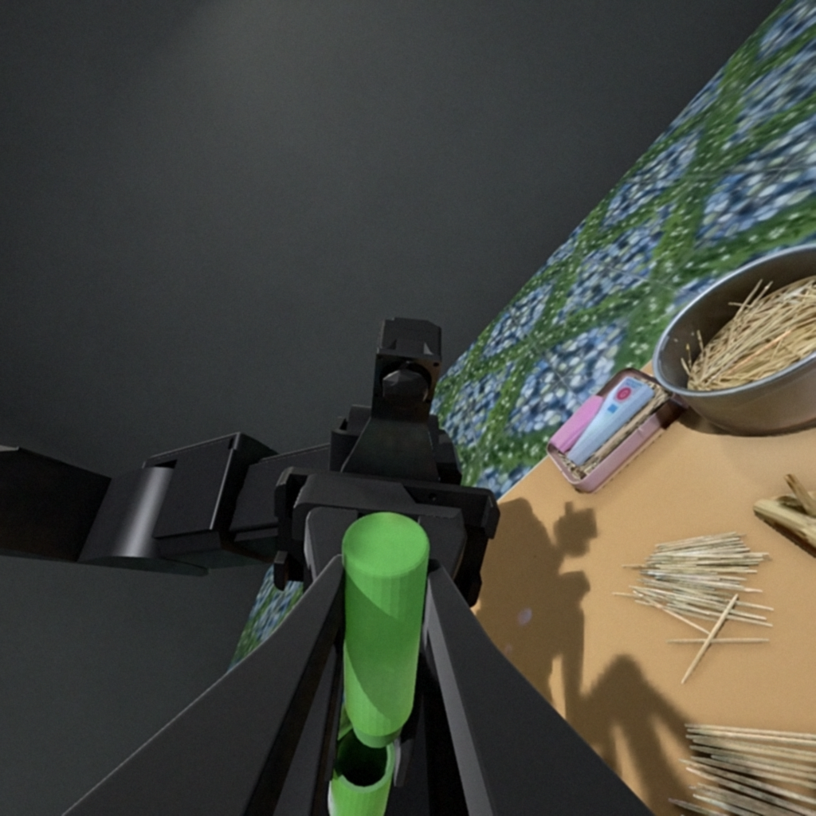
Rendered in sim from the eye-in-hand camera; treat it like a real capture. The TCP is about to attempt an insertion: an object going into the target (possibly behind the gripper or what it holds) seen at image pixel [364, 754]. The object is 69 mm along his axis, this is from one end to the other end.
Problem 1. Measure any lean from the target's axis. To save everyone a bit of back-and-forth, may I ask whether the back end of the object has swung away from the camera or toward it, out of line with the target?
Toward
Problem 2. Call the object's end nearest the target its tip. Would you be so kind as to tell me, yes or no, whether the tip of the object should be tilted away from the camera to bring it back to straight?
No
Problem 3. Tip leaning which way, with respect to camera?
Away from the camera.
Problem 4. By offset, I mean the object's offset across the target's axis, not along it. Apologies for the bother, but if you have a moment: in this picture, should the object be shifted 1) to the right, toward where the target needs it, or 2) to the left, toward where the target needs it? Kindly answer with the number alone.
2
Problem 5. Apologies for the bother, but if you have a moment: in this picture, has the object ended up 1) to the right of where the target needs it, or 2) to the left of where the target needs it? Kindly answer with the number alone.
1
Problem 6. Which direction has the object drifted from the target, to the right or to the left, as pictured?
It has drifted to the right.
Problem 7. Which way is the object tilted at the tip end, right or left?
Right
